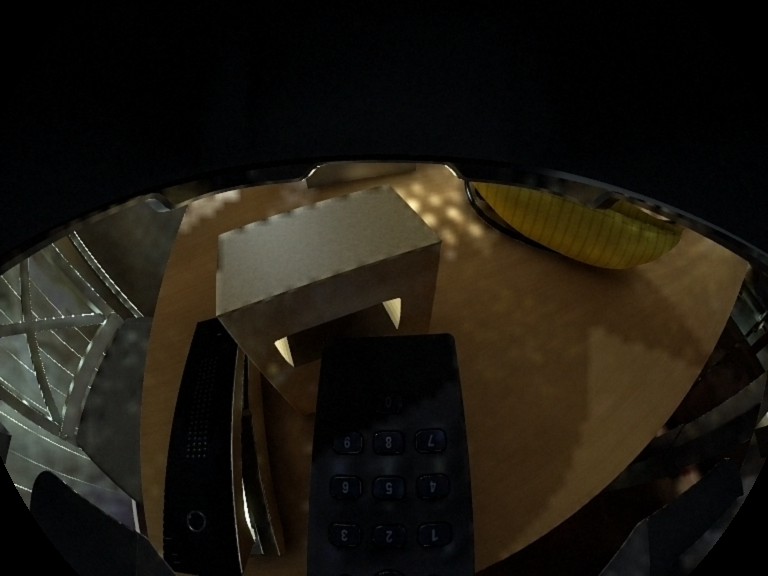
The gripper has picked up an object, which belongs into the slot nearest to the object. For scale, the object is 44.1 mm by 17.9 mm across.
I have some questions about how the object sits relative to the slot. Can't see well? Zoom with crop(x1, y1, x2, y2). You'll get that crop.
crop(290, 116, 750, 576)
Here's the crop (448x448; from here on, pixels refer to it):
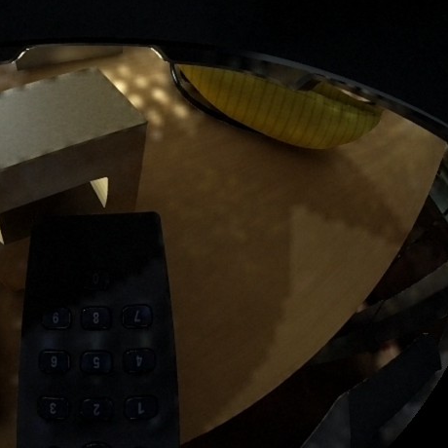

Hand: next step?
Swing the object's rear end 23.3 deg to the right, pivoting on its leading end. Twist it 2.3 deg clockwise, as seen from its rear end. Shift the object 13.8 mm to the left. Then push it straight in.

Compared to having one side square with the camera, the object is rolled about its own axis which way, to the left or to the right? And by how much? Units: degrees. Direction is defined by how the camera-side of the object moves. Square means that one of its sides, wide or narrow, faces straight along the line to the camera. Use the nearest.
Left, 2.9 deg
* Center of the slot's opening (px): (50, 213)
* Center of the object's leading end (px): (96, 224)
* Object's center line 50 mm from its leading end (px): (98, 367)
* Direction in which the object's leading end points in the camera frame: [0.00, -0.77, 0.64]
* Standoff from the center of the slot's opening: 12.6 mm
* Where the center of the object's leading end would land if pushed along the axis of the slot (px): (83, 199)
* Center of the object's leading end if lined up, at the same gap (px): (61, 240)
